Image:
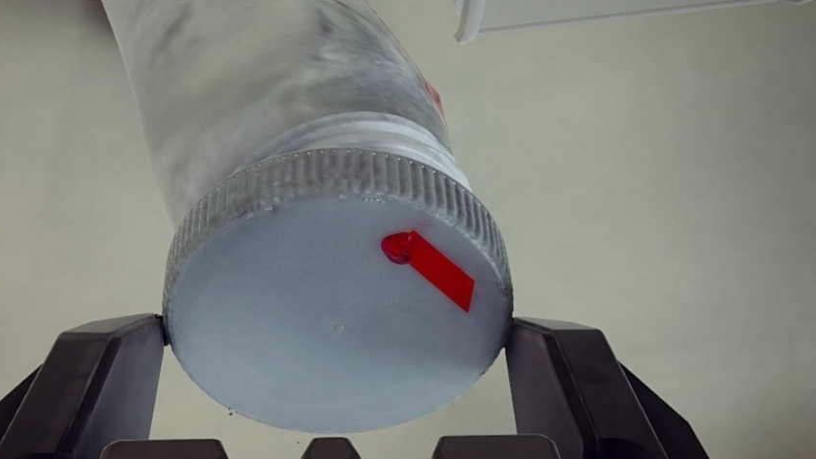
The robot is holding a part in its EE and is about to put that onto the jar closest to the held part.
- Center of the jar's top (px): (347, 254)
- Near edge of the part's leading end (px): (280, 152)
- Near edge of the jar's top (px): (302, 157)
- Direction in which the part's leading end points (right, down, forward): [-0.03, -0.62, 0.78]
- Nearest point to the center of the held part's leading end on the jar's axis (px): (369, 299)
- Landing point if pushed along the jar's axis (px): (317, 236)
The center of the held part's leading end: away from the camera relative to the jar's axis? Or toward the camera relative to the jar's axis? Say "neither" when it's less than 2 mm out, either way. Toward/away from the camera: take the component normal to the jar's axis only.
Toward
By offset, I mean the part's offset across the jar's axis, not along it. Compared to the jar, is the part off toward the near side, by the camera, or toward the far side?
Toward the near side, 7 mm.
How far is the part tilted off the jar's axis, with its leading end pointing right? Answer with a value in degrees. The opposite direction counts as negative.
16
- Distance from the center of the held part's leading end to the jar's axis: 7 mm
